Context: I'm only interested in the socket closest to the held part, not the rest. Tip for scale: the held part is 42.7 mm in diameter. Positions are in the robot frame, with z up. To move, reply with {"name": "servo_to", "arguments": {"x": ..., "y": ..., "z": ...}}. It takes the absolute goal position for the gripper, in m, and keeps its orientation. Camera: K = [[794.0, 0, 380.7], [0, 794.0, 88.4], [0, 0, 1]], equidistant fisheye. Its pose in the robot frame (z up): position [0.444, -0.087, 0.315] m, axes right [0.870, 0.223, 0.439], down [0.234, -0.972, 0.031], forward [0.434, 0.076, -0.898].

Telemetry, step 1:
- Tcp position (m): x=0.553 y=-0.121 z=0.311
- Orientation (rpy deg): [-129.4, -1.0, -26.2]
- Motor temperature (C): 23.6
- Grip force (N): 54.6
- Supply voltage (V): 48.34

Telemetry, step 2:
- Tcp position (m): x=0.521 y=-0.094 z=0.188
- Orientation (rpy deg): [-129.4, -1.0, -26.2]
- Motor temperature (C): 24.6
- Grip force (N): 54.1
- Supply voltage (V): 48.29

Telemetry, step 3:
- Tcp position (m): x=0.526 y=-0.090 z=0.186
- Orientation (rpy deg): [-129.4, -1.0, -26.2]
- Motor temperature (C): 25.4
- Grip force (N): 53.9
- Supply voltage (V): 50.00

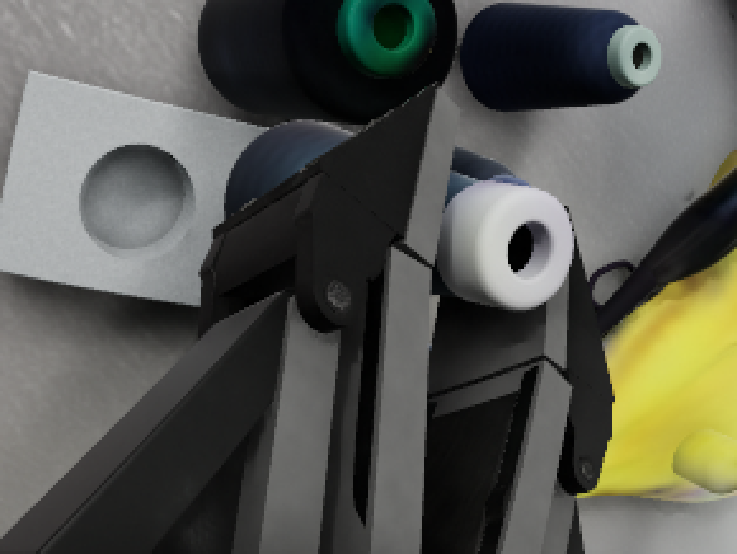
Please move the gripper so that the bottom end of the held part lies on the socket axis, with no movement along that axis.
{"name": "servo_to", "arguments": {"x": 0.504, "y": -0.112, "z": 0.186}}
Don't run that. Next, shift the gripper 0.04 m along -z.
{"name": "servo_to", "arguments": {"x": 0.526, "y": -0.090, "z": 0.146}}
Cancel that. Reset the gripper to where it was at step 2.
{"name": "servo_to", "arguments": {"x": 0.521, "y": -0.094, "z": 0.188}}
